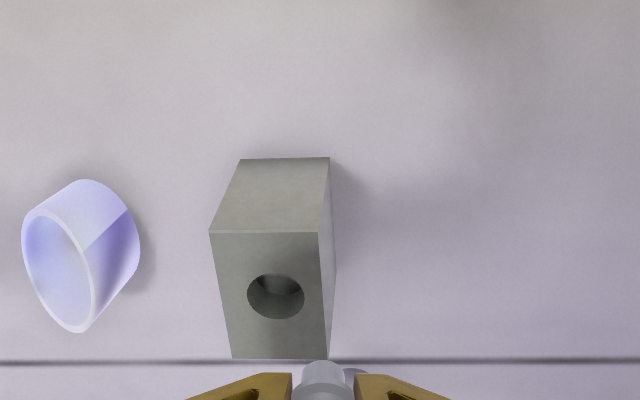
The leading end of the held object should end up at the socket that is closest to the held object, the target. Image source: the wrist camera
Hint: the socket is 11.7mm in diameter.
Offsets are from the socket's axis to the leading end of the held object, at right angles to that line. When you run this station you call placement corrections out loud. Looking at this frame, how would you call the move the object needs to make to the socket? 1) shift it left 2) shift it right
1
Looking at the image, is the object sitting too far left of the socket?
No
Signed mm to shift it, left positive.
11 mm
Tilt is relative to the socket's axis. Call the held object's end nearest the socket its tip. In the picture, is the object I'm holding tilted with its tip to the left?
Yes
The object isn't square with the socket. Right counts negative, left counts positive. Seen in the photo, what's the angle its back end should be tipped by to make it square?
3.5°
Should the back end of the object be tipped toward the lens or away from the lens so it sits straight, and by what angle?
Away from the lens, 4.4°
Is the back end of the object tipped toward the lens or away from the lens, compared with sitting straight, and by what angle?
Toward the lens, 4.4°
